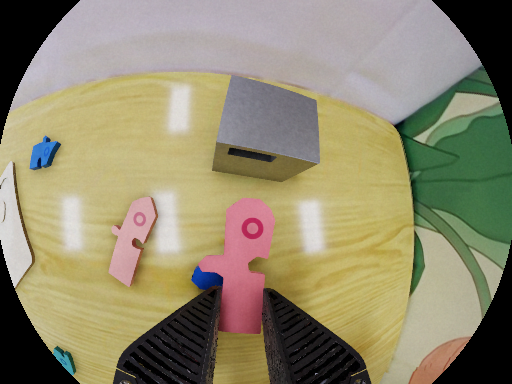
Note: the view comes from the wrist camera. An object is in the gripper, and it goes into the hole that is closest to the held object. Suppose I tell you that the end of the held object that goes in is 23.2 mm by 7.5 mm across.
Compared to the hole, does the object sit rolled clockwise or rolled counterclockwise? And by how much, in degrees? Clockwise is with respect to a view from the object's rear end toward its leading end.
11° counterclockwise
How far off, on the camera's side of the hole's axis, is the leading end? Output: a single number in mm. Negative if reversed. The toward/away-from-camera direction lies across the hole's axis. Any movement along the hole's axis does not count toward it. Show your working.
Leading end at [251, 199], hole at [251, 155]
Gap along the axis ≈ 24.0 mm
Pushed straight in, it lands at [256, 154]
Its miss has a component of 0.9 px toward the camera
Scale that way ≈ 0.71 px/mm
Offset = 0.9 / 0.71 = 1.3 mm
Final answer: +1.3
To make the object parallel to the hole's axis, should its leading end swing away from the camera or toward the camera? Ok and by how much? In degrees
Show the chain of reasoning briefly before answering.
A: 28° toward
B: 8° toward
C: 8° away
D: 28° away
Leading end at [251, 199]
50 mm back along its center line: [241, 301]
If it were straight, that would be at [242, 297]
The difference has a component of 5.6 px toward the camera
At about 0.79 px/mm, that's 5.6 / 0.79 = 7.1 mm
Its rear end leans asin(7.1 / 50) = 8° that way, so its leading end points away from the camera
Final answer: B
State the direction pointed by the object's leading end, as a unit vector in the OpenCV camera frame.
[0.09, -0.94, 0.32]
